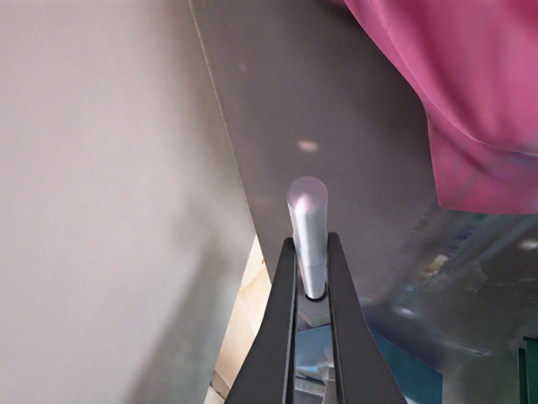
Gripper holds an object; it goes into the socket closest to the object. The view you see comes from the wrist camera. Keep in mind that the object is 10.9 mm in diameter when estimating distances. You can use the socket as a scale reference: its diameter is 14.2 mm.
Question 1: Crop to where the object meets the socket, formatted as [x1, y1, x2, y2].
[270, 240, 370, 340]
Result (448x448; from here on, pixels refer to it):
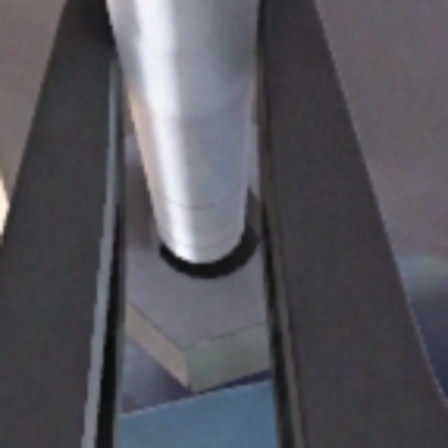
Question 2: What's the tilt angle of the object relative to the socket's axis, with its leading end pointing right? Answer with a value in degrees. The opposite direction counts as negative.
-1
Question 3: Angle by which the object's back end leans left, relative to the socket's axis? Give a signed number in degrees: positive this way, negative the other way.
-1
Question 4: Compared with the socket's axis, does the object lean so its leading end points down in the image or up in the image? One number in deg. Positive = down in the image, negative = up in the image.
-5
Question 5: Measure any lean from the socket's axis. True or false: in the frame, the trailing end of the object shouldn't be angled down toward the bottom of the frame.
True
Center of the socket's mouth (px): [205, 222]
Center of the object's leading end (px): [200, 218]
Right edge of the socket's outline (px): [262, 220]
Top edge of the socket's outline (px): [202, 166]
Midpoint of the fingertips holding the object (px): [185, 2]
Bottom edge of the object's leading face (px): [202, 263]
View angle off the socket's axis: 14°
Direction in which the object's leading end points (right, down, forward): [0.12, 0.36, 0.92]
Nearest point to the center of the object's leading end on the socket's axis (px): [204, 217]
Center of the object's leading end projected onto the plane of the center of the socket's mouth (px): [201, 223]
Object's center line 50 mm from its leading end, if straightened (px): [179, 92]
